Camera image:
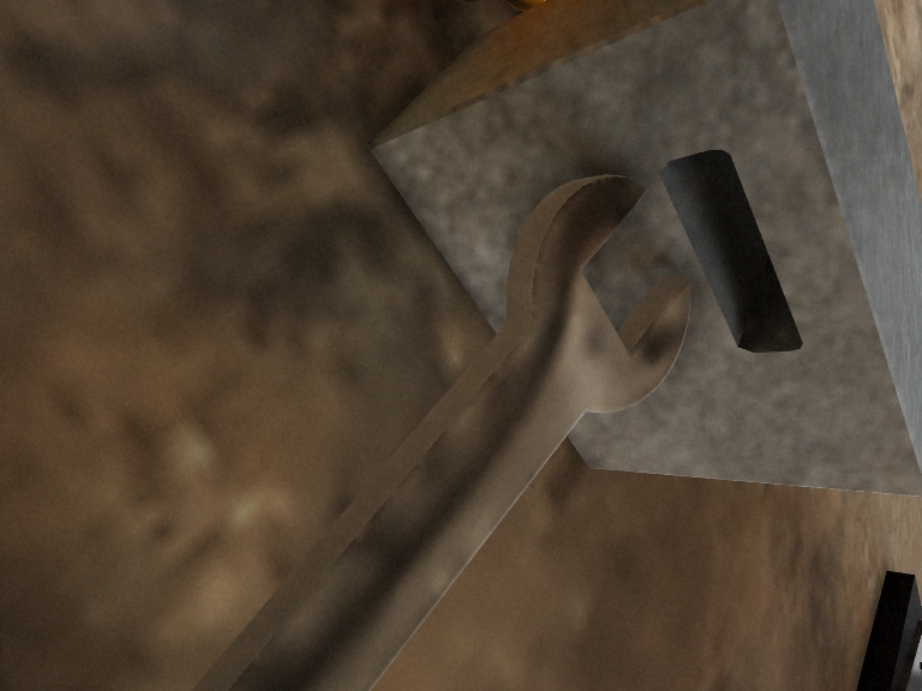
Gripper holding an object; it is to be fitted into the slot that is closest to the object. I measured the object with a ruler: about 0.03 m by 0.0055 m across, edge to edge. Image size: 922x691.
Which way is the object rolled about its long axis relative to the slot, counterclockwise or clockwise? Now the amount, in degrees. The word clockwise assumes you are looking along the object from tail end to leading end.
Counterclockwise, 1°
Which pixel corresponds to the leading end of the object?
(655, 235)
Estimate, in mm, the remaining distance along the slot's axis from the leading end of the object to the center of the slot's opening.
1.1 mm
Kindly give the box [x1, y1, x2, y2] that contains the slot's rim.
[662, 149, 801, 352]
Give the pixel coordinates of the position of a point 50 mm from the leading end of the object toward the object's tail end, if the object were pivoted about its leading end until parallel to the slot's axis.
(488, 561)
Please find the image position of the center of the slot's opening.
(734, 262)
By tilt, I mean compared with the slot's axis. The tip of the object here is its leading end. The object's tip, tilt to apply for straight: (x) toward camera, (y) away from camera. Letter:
y
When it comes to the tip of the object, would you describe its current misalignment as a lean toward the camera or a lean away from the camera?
Toward
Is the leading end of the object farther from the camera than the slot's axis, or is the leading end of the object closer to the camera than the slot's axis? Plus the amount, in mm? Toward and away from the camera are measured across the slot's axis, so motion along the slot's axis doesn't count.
Closer, 0.7 mm
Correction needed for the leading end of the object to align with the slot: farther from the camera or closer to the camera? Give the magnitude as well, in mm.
Farther, 0.7 mm
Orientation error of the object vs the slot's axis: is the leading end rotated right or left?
Right
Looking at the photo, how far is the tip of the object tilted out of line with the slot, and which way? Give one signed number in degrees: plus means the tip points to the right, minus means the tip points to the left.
9°
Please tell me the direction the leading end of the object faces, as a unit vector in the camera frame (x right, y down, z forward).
[0.61, -0.69, 0.38]
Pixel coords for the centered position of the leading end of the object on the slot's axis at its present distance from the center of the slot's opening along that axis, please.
(732, 267)
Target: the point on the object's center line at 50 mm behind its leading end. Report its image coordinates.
(419, 533)
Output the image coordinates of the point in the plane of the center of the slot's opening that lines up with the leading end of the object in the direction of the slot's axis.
(657, 230)
